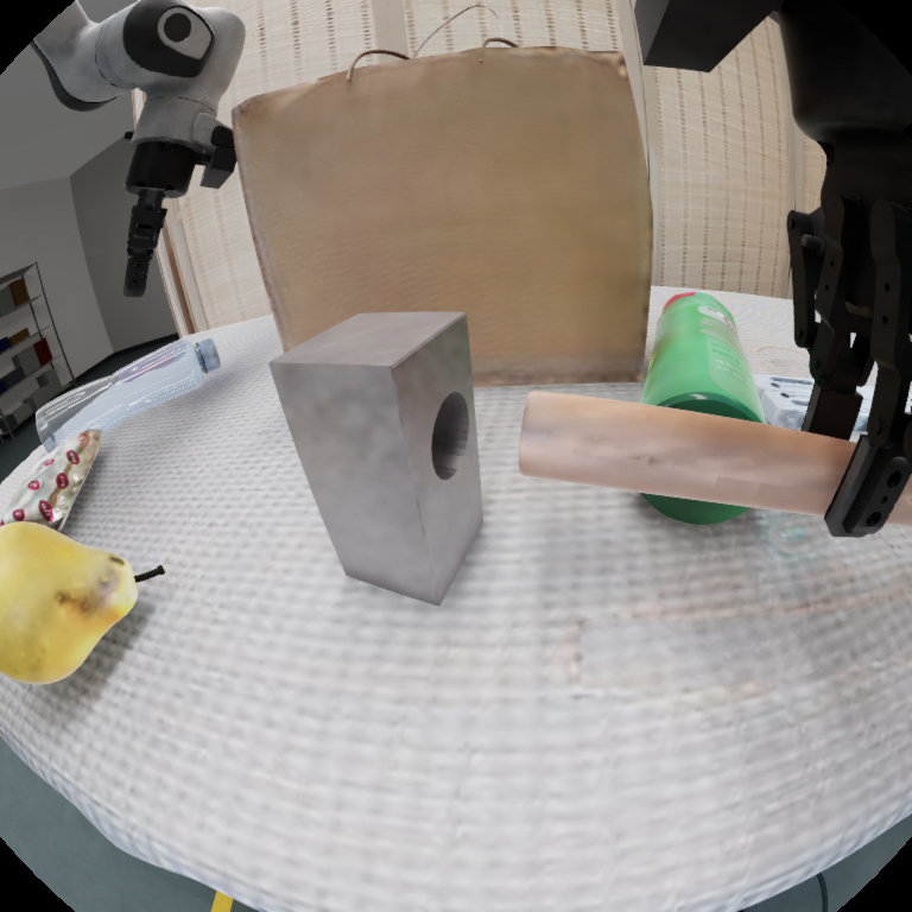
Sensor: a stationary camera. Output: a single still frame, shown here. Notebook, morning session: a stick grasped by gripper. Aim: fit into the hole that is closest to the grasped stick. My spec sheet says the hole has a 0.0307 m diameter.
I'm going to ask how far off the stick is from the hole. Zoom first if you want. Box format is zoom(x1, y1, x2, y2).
zoom(352, 150, 912, 710)
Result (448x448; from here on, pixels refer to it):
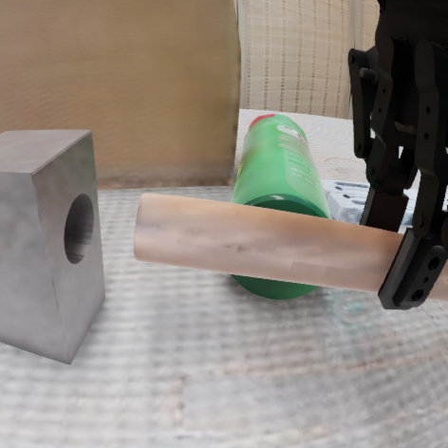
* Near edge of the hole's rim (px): (64, 227)

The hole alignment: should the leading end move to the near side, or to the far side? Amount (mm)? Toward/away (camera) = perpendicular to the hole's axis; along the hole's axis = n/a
Near side, 8.0 mm

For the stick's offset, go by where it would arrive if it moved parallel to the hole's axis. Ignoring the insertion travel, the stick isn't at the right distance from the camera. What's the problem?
It's too far from the camera.
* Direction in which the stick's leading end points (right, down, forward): [-0.96, -0.13, 0.26]
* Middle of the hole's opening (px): (80, 229)
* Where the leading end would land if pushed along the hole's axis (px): (88, 219)

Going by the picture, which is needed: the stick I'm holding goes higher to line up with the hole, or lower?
lower

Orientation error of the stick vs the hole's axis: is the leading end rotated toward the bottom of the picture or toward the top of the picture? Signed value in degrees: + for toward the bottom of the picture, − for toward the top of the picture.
0.8

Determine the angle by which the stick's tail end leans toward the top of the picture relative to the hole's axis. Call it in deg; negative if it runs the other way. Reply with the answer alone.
0.8

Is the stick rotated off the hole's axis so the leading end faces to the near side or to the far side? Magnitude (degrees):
Near side, 7.0°

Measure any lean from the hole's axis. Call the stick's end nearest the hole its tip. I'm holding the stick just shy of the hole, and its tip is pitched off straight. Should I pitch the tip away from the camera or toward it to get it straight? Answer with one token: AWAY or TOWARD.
AWAY
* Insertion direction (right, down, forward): [-0.92, -0.15, 0.37]
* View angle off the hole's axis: 67.1°
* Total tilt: 7.0°
